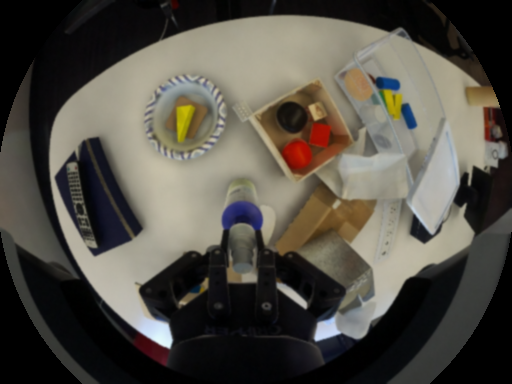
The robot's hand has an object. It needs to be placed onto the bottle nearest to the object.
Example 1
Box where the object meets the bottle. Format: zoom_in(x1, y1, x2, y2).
zoom_in(190, 190, 290, 290)
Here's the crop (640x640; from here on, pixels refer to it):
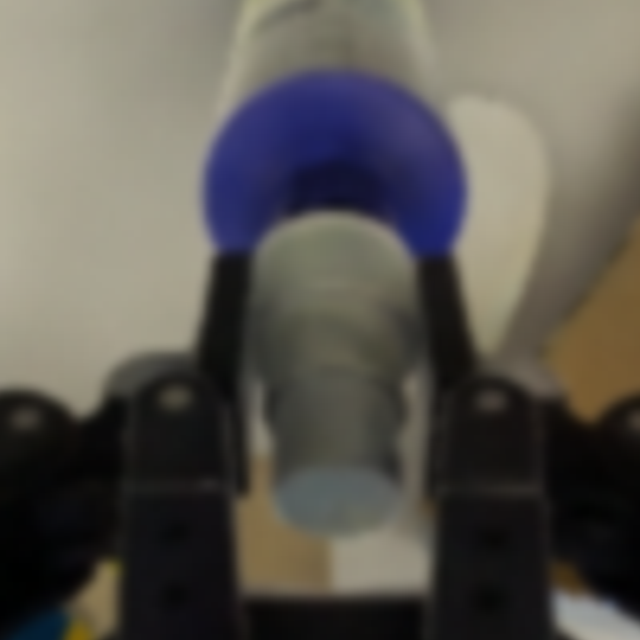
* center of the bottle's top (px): (333, 248)
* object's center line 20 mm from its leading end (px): (331, 362)
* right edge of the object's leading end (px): (416, 276)
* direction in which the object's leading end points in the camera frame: [-0.06, -0.44, 0.89]
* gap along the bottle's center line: 13 mm
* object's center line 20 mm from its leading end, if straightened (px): (333, 346)
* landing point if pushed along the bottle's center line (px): (331, 239)

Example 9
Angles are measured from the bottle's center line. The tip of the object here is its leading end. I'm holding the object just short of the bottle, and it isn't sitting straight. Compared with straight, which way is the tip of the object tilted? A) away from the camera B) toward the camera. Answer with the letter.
B

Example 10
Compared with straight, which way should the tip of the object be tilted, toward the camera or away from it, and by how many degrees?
Away from the camera, 9°
